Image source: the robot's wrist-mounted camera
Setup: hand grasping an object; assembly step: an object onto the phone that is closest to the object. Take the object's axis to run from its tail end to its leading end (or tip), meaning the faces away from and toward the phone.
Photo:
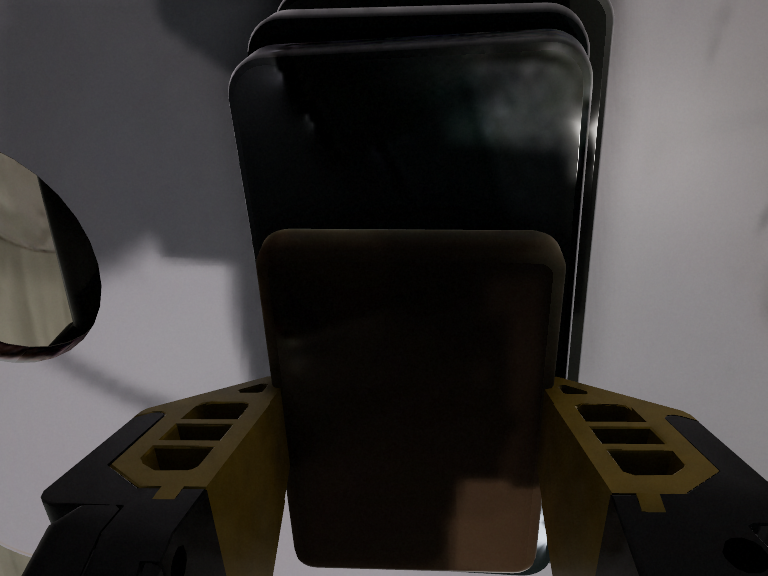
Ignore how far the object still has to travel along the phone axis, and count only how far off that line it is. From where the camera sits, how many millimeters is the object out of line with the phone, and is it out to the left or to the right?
1.1 mm, to the right
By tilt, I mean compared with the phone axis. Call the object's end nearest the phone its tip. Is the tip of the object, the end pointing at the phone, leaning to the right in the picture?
No
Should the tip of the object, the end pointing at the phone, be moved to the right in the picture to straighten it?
Yes
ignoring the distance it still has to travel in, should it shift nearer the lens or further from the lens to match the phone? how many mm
nearer the lens, 6.1 mm
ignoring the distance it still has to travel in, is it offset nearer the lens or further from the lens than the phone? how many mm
further from the lens, 6.1 mm
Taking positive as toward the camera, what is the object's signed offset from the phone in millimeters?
-6.1 mm
